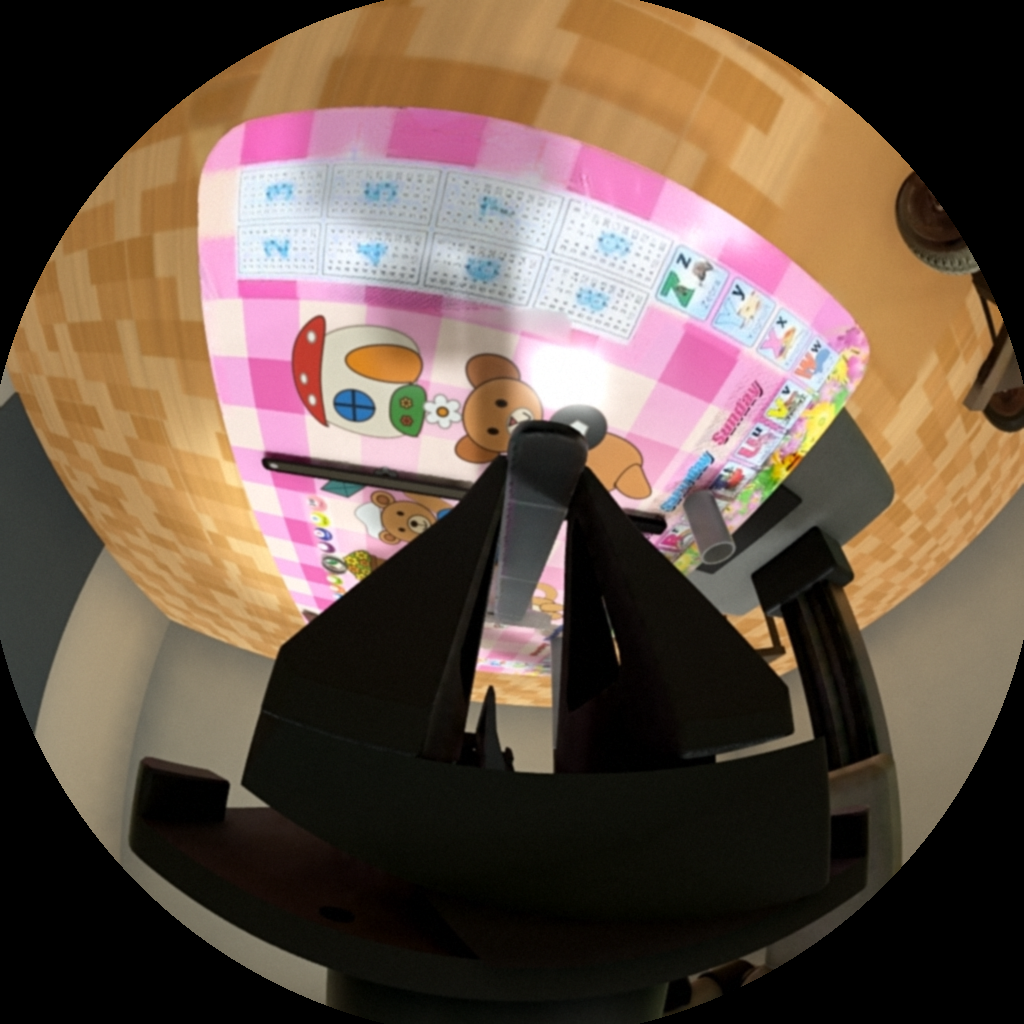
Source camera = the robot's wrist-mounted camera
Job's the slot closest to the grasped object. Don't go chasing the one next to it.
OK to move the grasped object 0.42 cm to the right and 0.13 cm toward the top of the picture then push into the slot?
Not yet. That move goes the wrong way. Tilt the grasped object's back end 8 degrees to the right and 19 degrees toward the bottom of the picture, pivoting on its leading end. Roll it 5 degrees anticlockwise, as seen from its back end. Shift the grasped object 0.42 cm to the left and 0.13 cm toward the top of the picture. Then push it straight in.

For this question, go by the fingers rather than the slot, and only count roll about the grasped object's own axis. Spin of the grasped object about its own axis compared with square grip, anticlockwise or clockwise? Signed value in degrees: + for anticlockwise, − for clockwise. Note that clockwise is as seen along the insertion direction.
-5
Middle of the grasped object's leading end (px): (507, 618)
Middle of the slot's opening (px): (500, 616)
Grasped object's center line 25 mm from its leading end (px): (509, 609)
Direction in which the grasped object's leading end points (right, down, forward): [-0.07, 0.50, 0.86]

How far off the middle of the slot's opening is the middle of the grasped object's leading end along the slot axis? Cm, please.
Hard to tell when looking along the axis: probably 0.00 to 1.70 cm. A look from the side would help.
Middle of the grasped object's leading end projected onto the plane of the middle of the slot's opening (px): (507, 618)
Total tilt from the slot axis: 21 degrees
